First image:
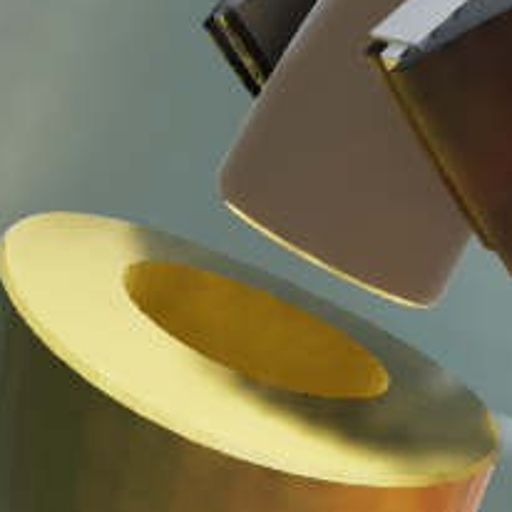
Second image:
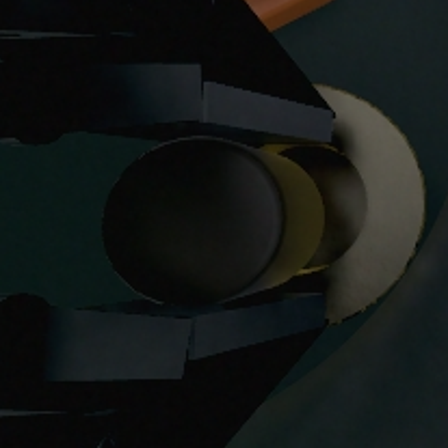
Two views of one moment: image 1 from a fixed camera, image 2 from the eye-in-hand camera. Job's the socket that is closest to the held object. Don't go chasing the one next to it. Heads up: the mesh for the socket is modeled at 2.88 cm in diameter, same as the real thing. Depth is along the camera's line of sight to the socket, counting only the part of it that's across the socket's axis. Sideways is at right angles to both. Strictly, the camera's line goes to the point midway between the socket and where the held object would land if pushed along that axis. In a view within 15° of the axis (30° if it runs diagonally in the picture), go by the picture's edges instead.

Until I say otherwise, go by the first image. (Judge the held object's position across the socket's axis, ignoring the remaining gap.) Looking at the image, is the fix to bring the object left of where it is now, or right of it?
The fix is to bring it left.

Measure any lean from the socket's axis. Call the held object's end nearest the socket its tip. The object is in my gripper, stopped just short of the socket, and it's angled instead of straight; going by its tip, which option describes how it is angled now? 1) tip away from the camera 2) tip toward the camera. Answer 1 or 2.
2

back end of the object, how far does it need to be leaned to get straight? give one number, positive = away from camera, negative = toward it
-3°

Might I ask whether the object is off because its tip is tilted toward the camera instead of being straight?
Yes

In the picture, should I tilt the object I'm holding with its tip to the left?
No

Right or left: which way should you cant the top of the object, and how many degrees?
Left, 4 degrees

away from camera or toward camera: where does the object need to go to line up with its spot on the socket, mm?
toward camera, 6.5 mm
